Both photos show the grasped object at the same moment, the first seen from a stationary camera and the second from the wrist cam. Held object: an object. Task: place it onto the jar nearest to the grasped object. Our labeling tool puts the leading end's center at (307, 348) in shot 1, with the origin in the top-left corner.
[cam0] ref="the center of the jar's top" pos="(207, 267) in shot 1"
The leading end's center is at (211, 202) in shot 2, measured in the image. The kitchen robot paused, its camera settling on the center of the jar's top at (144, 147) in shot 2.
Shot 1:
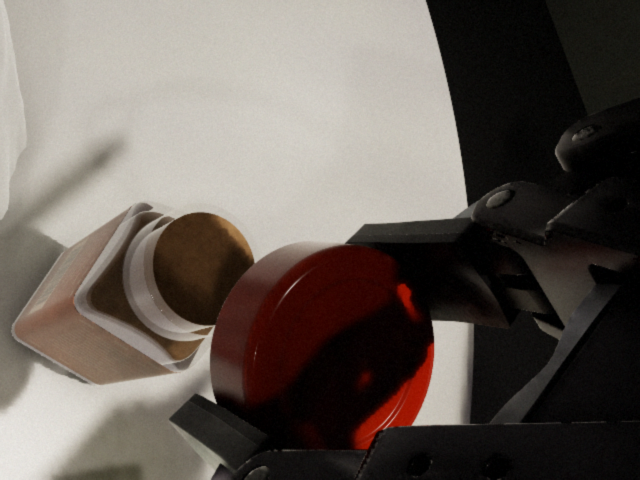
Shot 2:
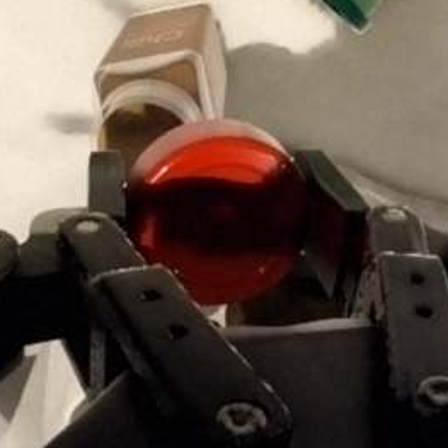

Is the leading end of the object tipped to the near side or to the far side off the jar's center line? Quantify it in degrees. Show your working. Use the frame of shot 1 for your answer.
Leading end at (307, 348)
10 mm back along its center line: (335, 357)
If it were straight, that would be at (338, 343)
The difference has a component of 5.3 px to the near side
At about 4.05 px/mm, that's 5.3 / 4.05 = 1.3 mm
Its back end leans asin(1.3 / 10) = 7° that way, so its leading end points to the far side
Answer: 7° to the far side
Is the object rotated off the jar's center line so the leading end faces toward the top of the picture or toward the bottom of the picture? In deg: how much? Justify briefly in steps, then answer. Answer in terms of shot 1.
Leading end at (307, 348)
10 mm back along its center line: (335, 357)
If it were straight, that would be at (338, 343)
The difference has a component of 12.5 px toward the bottom of the picture
At about 5.23 px/mm, that's 12.5 / 5.23 = 2.4 mm
Its back end leans asin(2.4 / 10) = 14° that way, so its leading end points toward the top of the picture
Answer: 14° up
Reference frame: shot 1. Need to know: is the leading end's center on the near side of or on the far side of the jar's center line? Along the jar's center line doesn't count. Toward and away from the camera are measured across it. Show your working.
Shot 1: leading end at (307, 348), jar at (207, 267)
Shot 2: leading end at (211, 202), jar at (144, 147)
Let g be the gap along the axis, d the offset away from shot 1's camera, and s the offset downward in shot 1
s ≈ 25.0 mm
In shot 1 it looks 12.8 mm out along the axis: 0.51 g + 0.85 d - 0.11 s = 12.8
In shot 2 it looks 7.7 mm out along the axis: 0.47 g - 0.2 d - 0.86 s = 7.7
Solving: g = 55.7 mm, d = -15.1 mm
Answer: near side
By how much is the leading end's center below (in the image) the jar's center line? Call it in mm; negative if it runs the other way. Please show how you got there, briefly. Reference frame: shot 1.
Leading end at (307, 348), jar at (207, 267)
Gap along the axis ≈ 55.6 mm
Pushed straight on, it lands at (184, 369)
Its miss has a component of 91.2 px toward the bottom of the picture
Scale that way ≈ 3.64 px/mm
Offset = 91.2 / 3.64 = 25.1 mm
Answer: 25.1
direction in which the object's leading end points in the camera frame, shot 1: [-0.55, -0.04, 0.83]
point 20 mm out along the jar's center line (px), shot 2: (134, 175)
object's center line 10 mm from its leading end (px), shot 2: (218, 219)
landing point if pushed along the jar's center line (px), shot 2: (222, 113)
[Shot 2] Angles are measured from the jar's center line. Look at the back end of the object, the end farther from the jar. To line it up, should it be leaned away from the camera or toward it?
Away
